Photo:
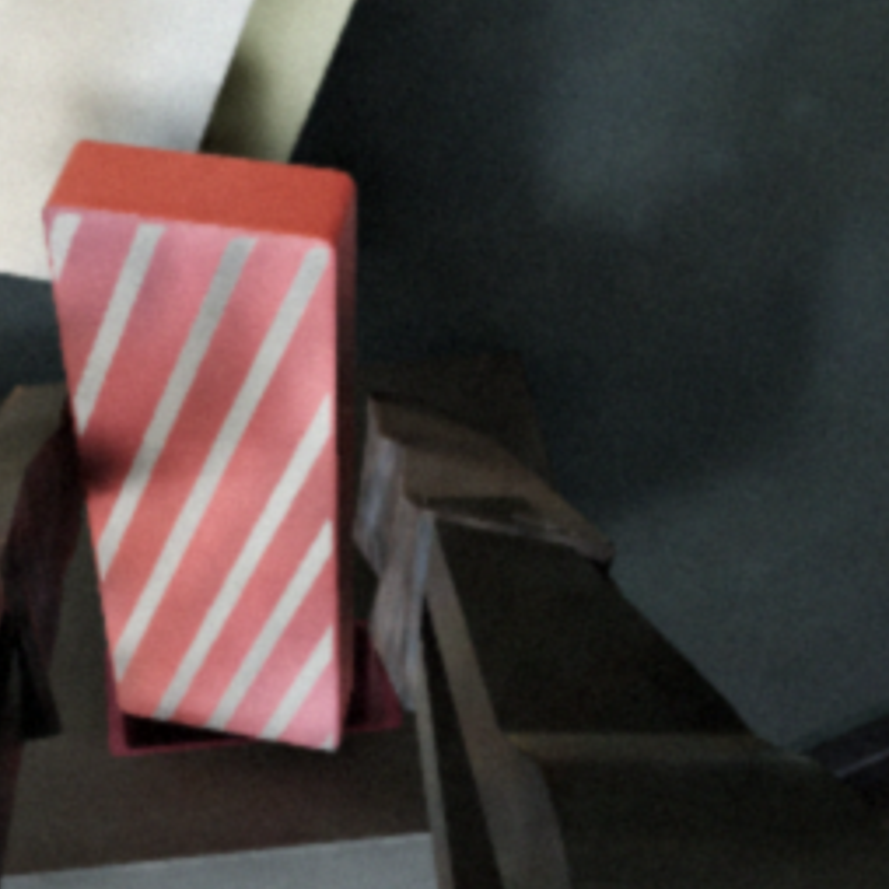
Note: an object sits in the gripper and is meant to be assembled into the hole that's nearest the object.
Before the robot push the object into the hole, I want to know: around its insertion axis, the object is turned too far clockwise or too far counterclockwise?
Too far clockwise
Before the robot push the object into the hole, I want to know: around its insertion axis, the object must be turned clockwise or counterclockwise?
Counterclockwise
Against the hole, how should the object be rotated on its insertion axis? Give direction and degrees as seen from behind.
Anticlockwise 19°
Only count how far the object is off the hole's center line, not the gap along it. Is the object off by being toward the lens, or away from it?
Toward the lens, 3.1 mm.
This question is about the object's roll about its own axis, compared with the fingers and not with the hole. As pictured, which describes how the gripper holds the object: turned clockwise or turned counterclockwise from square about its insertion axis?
It's held turned clockwise from square.
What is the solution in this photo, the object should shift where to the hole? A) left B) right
B
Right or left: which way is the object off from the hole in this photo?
It's off to the left.
